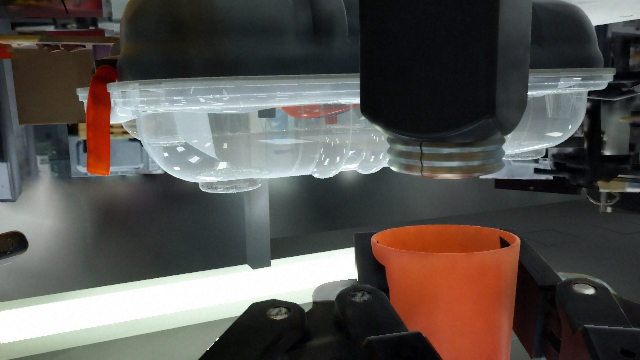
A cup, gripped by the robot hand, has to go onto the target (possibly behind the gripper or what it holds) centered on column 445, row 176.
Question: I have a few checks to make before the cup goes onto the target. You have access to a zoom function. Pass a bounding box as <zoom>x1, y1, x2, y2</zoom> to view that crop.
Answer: <zoom>290, 80, 570, 360</zoom>
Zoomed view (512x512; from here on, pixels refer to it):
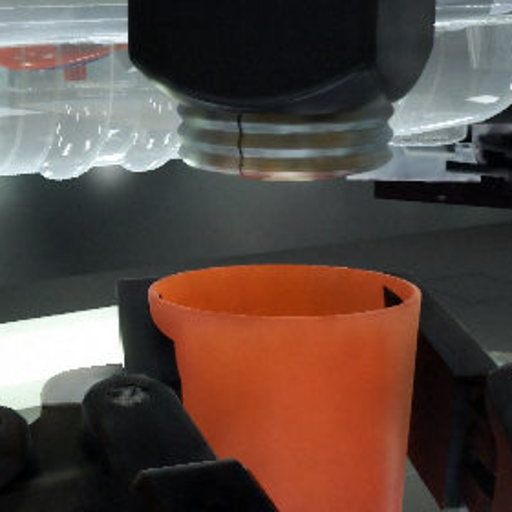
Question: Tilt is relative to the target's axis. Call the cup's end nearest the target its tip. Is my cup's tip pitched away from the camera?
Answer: Yes.
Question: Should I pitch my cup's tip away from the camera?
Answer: No.
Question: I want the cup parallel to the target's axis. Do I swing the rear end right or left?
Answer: Left
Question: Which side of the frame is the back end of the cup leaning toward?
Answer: Right
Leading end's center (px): (280, 284)
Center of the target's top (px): (284, 176)
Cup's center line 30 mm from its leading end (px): (286, 475)
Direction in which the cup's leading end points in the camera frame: [-0.05, -1.00, -0.08]
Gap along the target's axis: 17 mm
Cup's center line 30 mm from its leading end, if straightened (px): (277, 468)
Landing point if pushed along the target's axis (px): (282, 174)
